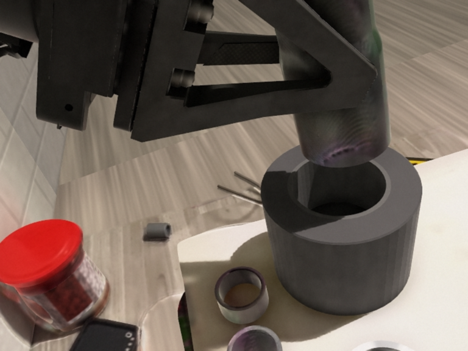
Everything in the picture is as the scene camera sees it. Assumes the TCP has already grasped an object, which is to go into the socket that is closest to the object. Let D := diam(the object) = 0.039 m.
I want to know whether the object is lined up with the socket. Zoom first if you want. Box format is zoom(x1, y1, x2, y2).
zoom(178, 0, 468, 290)
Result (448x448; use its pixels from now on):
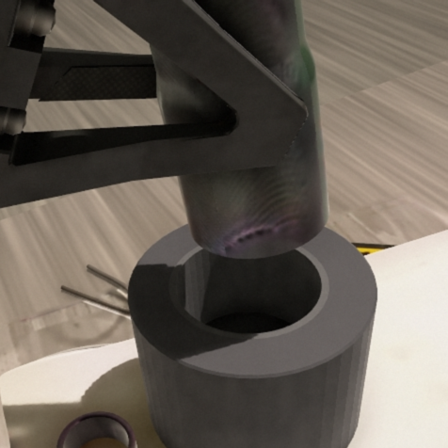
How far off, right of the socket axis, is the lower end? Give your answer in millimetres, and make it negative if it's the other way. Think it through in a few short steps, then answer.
Lower end at x=257, y=217, socket at x=246, y=282
Gap along the axis ≈ 25.5 mm
Pushed straight in, it lands at x=257, y=282
Its miss has a component of 11.4 px right
Scale that way ≈ 3.3 px/mm
Offset = 11.4 / 3.3 = 3.5 mm
Answer: 3.5
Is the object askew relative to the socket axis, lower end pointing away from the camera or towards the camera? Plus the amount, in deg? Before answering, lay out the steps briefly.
If it were straight, the object would be seen about 53° from end-on
It's seen about 55° from end-on
Its top leans 55 - 53 = 2° away from the camera, so its lower end points towards the camera
Answer: 2° towards
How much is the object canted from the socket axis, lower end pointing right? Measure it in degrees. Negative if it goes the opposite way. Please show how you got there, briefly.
Lower end at x=257, y=217
50 mm back along its center line: x=227, y=50
If it were straight, that would be at x=254, y=48
The difference has a component of 27.3 px left
At about 4.33 px/mm, that's 27.3 / 4.33 = 6.3 mm
Its top leans asin(6.3 / 50) = 7° that way, so its lower end points right
Answer: 7
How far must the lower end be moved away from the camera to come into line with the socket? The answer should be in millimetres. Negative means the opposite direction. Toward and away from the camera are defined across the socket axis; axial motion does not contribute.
0.1
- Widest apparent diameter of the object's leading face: 141 px
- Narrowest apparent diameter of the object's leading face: 77 px
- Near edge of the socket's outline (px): x=247, y=334
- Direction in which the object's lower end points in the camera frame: [0.29, 0.76, 0.58]
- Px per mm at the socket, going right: 3.3
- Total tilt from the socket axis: 8°
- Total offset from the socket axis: 3.5 mm
